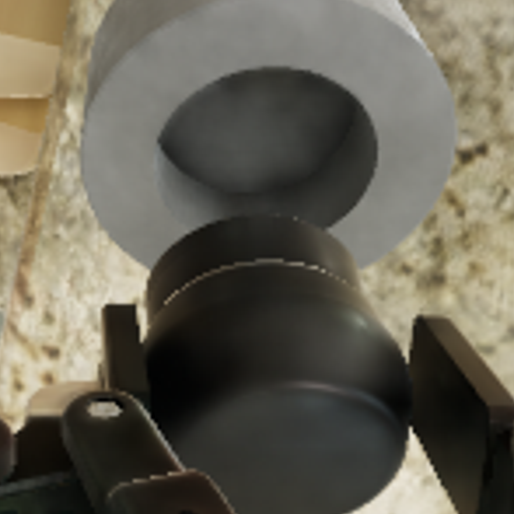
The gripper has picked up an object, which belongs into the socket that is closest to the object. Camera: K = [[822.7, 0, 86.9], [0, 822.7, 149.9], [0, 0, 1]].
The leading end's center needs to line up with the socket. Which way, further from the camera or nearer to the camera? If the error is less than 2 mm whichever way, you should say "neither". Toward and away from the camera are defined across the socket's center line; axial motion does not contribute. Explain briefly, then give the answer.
Leading end at (251, 298), socket at (263, 164)
Gap along the axis ≈ 41.4 mm
Pushed straight in, it lands at (234, 186)
Its miss has a component of 16.4 px further from the camera
Scale that way ≈ 3.08 px/mm
Offset = 16.4 / 3.08 = 5.3 mm
Answer: nearer

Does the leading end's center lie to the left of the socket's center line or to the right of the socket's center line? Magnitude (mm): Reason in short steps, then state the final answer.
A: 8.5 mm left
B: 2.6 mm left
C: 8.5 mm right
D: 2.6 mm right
Leading end at (251, 298), socket at (263, 164)
Gap along the axis ≈ 41.4 mm
Pushed straight in, it lands at (234, 186)
Its miss has a component of 33.4 px to the left
Scale that way ≈ 3.91 px/mm
Offset = 33.4 / 3.91 = 8.5 mm
Answer: A
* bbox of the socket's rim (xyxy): [153, 67, 377, 248]
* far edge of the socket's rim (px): (277, 246)
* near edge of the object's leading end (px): (234, 215)
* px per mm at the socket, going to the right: 4.0
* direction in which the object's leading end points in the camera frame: [0.04, -0.55, 0.84]
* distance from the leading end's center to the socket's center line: 10.1 mm
